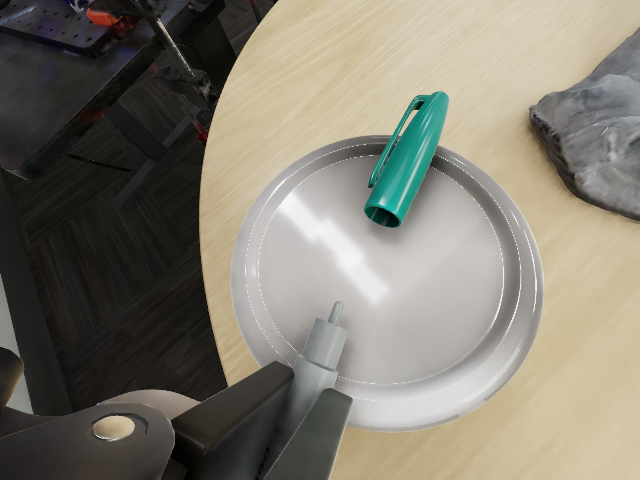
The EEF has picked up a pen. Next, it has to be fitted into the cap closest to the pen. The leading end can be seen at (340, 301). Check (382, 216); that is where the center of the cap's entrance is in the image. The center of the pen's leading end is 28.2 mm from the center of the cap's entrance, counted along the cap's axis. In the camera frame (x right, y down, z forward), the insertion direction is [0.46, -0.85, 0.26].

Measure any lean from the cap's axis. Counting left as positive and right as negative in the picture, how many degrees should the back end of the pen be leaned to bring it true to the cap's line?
6°

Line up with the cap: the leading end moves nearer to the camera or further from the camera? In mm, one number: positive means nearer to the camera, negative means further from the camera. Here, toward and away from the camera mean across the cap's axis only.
0.0

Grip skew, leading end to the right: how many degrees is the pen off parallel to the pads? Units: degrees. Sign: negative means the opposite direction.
0

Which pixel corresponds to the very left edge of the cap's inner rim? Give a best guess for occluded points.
(365, 209)

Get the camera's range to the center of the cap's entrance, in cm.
8.2 cm

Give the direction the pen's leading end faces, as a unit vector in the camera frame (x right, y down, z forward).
[0.37, -0.88, 0.31]

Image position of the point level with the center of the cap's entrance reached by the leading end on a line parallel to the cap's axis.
(381, 216)

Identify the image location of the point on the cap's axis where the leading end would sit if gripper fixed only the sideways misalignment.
(341, 301)

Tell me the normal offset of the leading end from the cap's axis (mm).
0.2
